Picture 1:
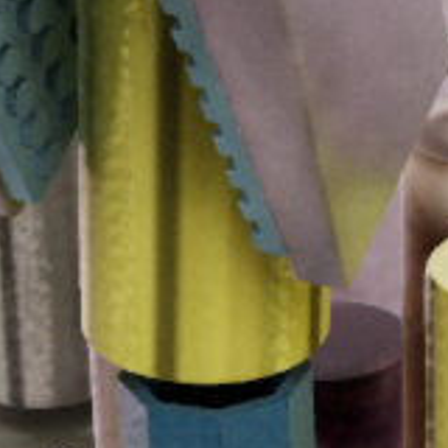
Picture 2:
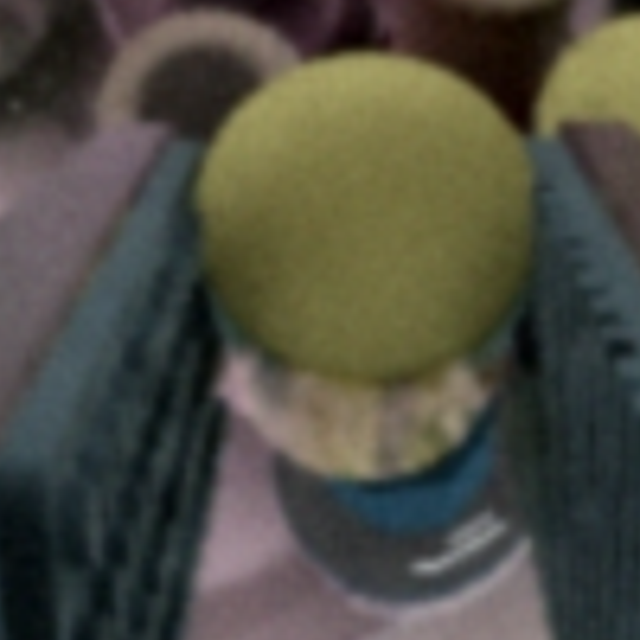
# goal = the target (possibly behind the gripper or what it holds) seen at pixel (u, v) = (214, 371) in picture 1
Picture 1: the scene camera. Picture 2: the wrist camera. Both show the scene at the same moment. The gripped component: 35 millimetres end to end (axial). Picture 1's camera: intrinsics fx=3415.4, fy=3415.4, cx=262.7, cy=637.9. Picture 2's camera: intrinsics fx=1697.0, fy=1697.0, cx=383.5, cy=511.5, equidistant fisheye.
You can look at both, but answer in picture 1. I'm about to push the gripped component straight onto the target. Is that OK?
No. Swing the gripped component's rear end 3 deg left, pivoting on its lower end. Shift the gripped component 4 mm to the near side. Then push it straight on.
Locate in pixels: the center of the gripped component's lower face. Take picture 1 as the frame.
[205, 326]
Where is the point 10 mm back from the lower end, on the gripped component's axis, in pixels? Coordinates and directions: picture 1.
[205, 220]
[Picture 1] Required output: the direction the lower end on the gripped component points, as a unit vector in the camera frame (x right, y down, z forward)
[-0.01, 0.84, 0.55]
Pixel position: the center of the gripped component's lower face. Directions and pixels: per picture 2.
[365, 348]
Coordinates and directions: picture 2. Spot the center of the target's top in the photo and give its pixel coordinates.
[397, 395]
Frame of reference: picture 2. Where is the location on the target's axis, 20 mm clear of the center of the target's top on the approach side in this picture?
[388, 342]
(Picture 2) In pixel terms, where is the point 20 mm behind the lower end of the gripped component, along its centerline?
[366, 279]
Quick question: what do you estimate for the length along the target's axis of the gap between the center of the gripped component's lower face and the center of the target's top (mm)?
2
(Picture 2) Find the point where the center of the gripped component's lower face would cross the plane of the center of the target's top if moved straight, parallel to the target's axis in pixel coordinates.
[366, 353]
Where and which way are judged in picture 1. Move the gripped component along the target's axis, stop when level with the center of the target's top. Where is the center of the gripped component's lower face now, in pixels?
[206, 348]
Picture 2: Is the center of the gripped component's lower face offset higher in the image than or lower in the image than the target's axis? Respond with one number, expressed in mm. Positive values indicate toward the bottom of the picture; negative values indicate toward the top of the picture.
-3
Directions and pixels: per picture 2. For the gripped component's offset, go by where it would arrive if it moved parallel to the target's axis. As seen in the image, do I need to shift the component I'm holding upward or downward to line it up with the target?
downward
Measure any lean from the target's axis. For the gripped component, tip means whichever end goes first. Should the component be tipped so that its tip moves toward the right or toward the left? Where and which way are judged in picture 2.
Its tip should move toward the right.
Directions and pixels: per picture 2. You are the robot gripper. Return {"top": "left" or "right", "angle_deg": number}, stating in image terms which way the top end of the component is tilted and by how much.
{"top": "right", "angle_deg": 3}
